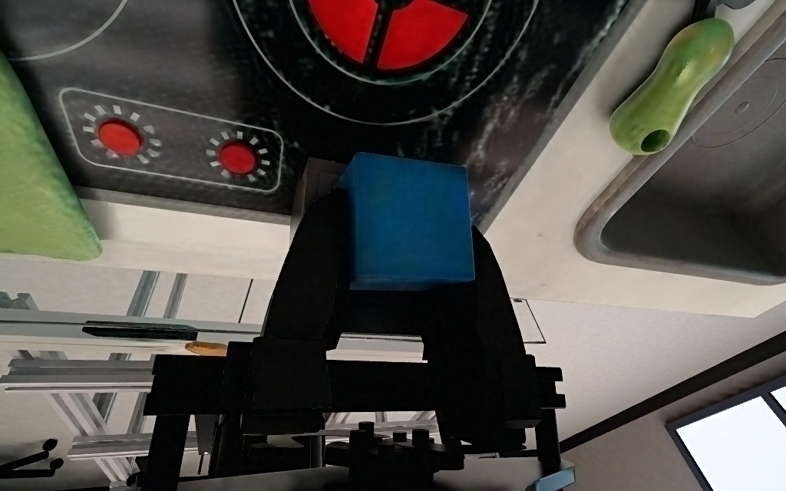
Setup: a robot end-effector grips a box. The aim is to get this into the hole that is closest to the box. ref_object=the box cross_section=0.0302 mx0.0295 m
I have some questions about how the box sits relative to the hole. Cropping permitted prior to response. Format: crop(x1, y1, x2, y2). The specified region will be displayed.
crop(290, 130, 530, 370)
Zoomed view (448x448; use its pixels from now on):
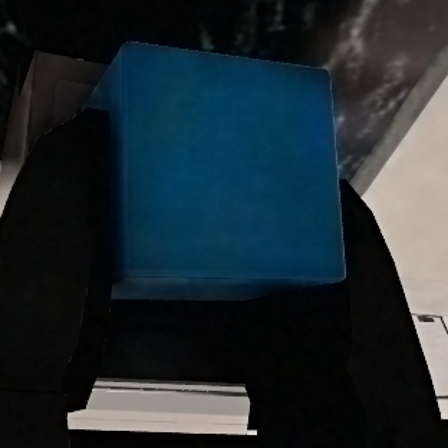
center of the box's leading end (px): (162, 212)
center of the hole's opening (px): (164, 207)
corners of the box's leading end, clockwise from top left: (72, 118), (241, 135), (248, 301), (71, 300)
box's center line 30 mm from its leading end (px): (237, 163)
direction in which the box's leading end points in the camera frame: [-0.36, 0.20, 0.91]
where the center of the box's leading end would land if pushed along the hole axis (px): (158, 214)

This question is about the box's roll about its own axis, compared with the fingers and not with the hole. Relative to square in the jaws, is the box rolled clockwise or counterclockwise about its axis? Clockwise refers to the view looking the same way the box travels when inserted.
counterclockwise

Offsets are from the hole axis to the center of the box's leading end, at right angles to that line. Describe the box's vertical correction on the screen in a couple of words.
Move it up

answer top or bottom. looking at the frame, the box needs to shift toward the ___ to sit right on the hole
top

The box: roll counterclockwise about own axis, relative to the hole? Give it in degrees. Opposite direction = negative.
4.2
